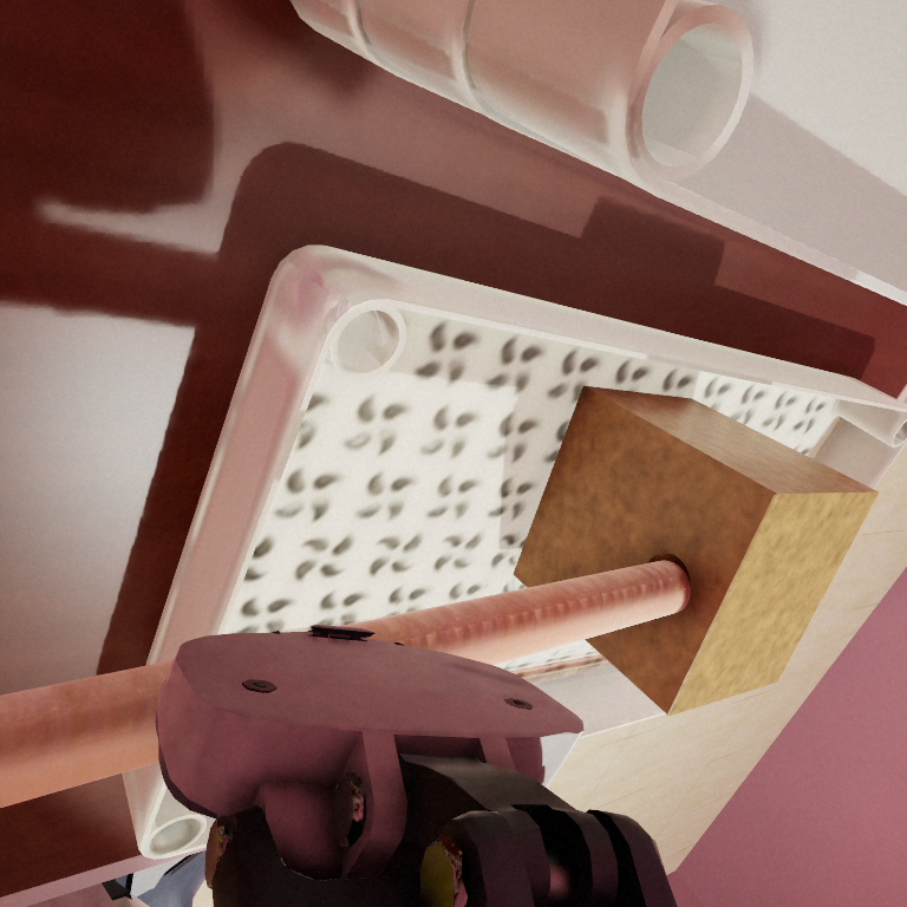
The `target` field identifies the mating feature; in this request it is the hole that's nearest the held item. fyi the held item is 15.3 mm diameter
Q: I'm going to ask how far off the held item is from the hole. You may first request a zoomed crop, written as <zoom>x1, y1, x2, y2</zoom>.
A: <zoom>500, 470, 710, 680</zoom>
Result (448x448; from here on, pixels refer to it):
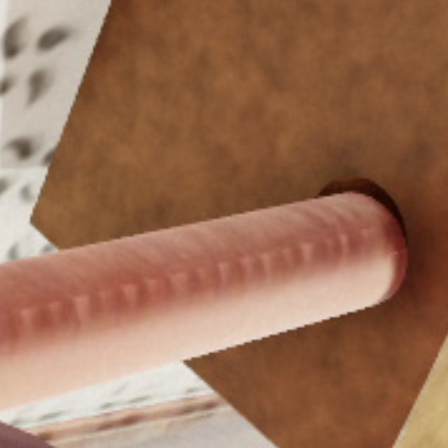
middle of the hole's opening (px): (355, 235)
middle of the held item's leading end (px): (356, 249)
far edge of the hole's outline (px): (308, 242)
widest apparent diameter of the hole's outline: 121 px
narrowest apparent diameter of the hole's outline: 97 px
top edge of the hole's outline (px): (344, 176)
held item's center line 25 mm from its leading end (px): (243, 276)
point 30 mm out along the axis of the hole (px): (211, 254)
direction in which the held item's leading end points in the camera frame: [0.75, -0.02, 0.66]
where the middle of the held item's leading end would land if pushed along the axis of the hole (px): (369, 247)

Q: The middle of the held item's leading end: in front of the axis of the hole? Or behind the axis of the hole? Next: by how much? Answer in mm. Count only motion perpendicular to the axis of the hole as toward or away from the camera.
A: in front, 2 mm

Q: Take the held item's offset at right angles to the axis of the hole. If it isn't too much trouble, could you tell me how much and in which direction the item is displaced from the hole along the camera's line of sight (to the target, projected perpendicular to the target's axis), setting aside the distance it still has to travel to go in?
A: 2 mm toward the camera

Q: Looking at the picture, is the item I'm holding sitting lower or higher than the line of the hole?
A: lower

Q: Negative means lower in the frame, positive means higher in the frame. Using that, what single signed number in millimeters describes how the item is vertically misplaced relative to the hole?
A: -2 mm

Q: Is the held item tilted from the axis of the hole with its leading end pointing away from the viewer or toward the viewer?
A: away

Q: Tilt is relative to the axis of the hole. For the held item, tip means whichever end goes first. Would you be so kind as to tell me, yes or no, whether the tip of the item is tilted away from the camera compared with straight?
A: Yes
